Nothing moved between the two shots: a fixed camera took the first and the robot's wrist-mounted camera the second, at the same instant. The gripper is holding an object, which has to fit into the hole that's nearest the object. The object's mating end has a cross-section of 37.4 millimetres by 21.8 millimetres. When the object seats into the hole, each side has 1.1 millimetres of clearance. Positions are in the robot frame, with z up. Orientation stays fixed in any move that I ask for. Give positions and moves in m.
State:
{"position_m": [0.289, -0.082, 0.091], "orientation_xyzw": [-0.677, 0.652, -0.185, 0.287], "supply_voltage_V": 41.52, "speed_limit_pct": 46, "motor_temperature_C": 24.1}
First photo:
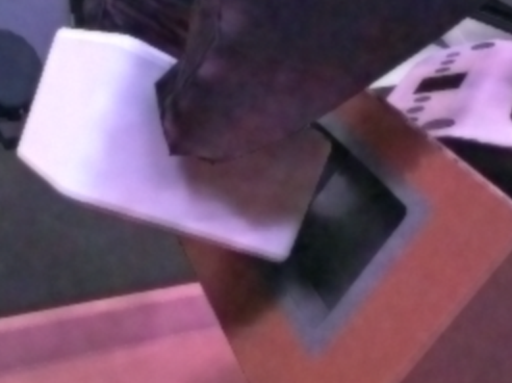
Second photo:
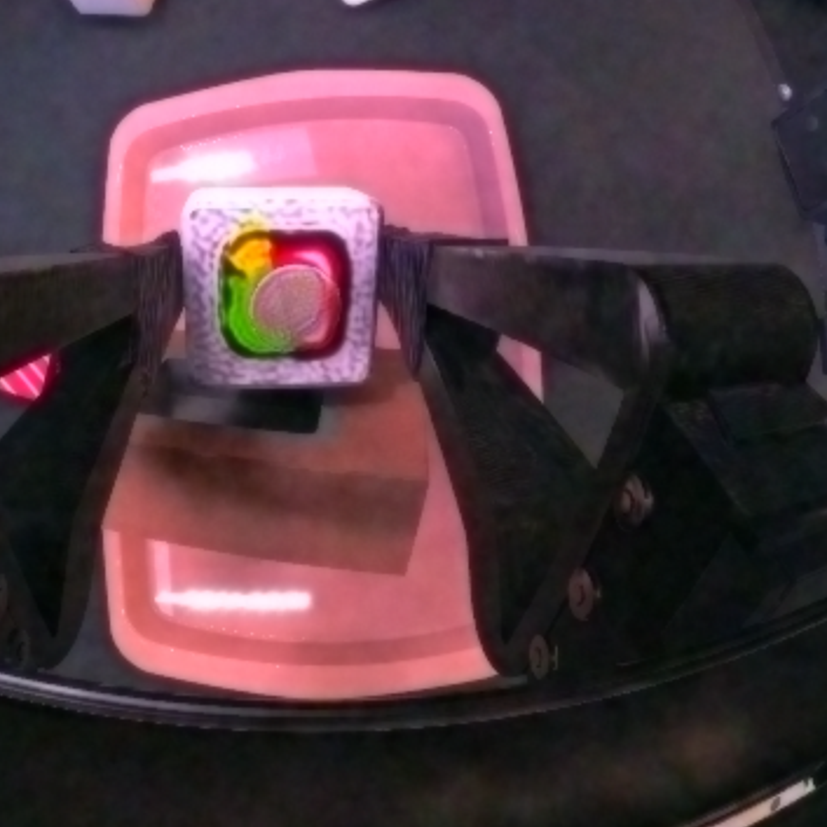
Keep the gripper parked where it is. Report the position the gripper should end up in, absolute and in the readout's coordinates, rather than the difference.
[0.289, -0.082, 0.091]
